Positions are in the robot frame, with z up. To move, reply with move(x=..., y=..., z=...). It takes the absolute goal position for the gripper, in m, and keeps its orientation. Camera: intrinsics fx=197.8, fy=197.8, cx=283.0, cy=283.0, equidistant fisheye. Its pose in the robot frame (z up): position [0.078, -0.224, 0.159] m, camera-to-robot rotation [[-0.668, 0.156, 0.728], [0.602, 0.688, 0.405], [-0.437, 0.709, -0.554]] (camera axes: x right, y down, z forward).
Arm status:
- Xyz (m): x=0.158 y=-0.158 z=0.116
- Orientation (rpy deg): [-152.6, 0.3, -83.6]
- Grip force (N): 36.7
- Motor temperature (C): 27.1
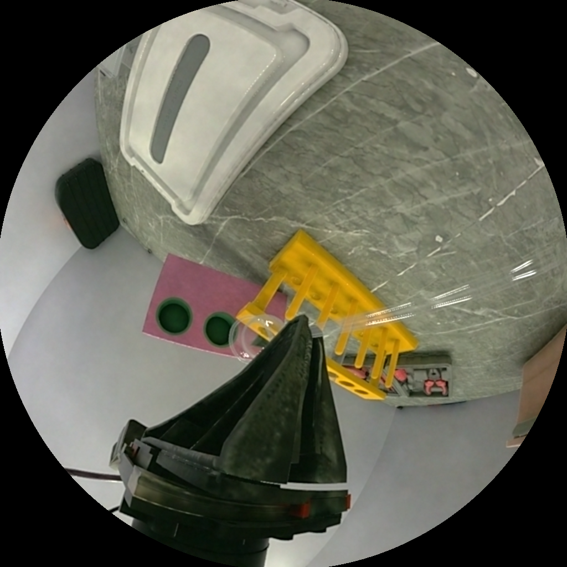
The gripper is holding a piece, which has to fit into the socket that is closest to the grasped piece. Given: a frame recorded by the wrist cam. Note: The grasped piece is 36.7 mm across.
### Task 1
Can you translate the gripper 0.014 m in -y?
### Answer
move(x=0.158, y=-0.172, z=0.116)
